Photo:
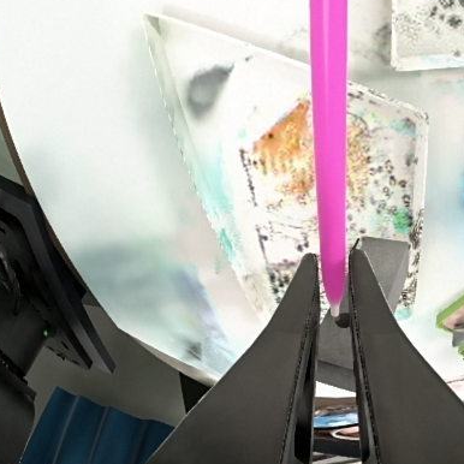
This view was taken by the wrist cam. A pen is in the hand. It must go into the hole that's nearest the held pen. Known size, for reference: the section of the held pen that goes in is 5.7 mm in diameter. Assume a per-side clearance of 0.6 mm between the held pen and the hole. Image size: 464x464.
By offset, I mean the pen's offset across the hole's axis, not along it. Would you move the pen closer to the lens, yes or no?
Yes
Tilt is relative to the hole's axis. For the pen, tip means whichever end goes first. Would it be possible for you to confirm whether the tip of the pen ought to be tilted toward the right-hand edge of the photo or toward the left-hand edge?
It ought to be tilted toward the right-hand edge.
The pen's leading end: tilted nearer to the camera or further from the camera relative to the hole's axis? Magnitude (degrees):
further, 7 degrees
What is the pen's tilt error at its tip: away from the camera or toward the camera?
The tip is off by 7° away from the camera.
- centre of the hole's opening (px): [344, 320]
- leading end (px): [335, 313]
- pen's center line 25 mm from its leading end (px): [333, 271]
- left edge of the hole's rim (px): [334, 322]
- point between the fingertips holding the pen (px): [334, 263]
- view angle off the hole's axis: 36 degrees
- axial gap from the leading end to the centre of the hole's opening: 2 mm
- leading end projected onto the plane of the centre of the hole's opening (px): [336, 317]
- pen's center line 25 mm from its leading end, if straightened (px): [324, 265]
